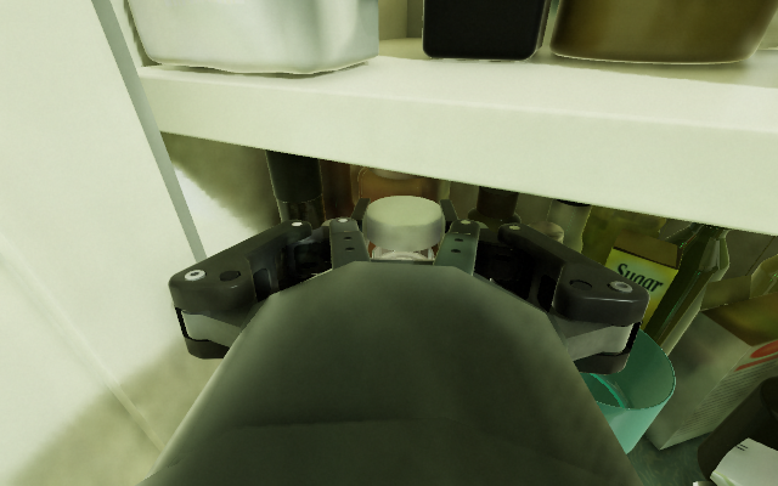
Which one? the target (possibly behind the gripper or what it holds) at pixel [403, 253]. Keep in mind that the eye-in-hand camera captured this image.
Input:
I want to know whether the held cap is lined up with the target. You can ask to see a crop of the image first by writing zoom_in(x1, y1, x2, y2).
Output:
zoom_in(320, 160, 450, 290)
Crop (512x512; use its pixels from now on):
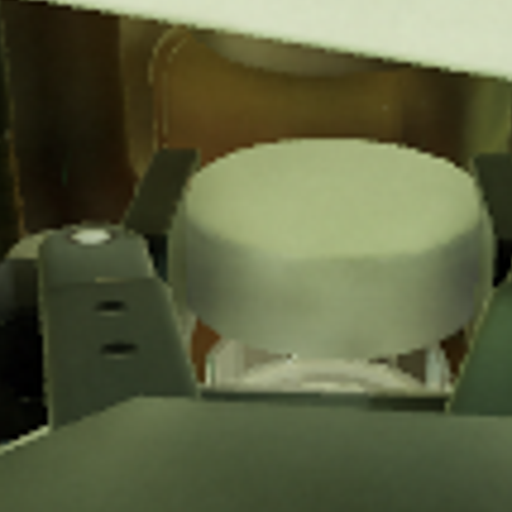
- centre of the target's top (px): (328, 365)
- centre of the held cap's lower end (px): (331, 285)
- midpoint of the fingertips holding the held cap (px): (333, 219)
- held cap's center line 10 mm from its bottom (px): (333, 218)
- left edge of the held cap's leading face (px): (183, 281)
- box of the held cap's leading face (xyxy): [182, 223, 480, 361]
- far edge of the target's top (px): (329, 300)
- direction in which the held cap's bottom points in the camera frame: [0.00, 0.88, 0.48]
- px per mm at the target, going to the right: 7.1
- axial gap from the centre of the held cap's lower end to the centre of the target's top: 0.0134 m
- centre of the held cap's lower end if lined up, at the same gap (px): (330, 284)
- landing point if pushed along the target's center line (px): (329, 366)
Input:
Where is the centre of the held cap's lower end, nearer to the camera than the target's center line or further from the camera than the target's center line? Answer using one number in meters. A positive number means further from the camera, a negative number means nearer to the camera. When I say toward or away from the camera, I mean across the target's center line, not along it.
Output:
-0.0002
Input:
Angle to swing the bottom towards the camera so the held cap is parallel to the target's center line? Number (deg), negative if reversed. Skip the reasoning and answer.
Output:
-5
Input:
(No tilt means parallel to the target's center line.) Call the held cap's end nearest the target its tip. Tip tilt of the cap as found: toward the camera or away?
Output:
As found, the tip is tilted 5° toward the camera.
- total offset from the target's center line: 0.0003 m
